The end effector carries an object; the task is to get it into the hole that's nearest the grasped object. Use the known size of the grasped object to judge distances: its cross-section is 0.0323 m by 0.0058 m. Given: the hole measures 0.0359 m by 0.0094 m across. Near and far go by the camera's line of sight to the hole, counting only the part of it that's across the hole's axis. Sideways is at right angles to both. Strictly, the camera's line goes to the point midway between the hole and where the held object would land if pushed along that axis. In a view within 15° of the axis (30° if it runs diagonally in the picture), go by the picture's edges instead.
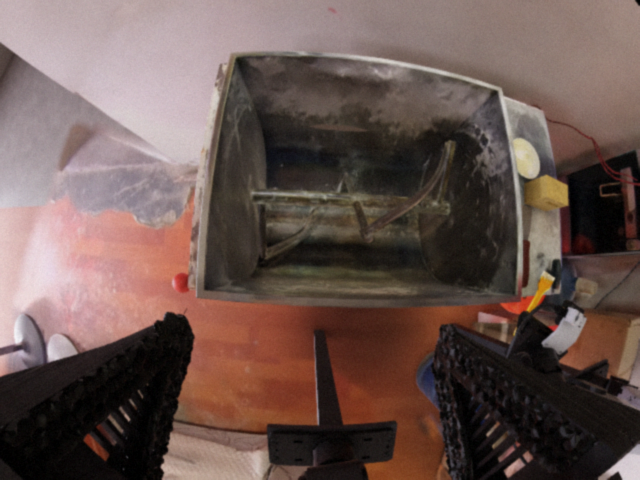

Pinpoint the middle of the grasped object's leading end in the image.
(549, 274)

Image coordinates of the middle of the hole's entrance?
(552, 204)

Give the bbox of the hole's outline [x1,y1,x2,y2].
[545, 201, 559, 207]

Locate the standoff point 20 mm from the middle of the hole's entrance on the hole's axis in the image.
(552, 214)

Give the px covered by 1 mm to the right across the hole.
0.5

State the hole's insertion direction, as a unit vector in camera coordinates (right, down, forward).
[0.18, -0.98, 0.09]

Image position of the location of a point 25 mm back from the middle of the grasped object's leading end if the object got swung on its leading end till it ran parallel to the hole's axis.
(547, 288)

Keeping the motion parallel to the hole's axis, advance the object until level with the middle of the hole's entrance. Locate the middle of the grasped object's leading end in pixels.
(552, 203)
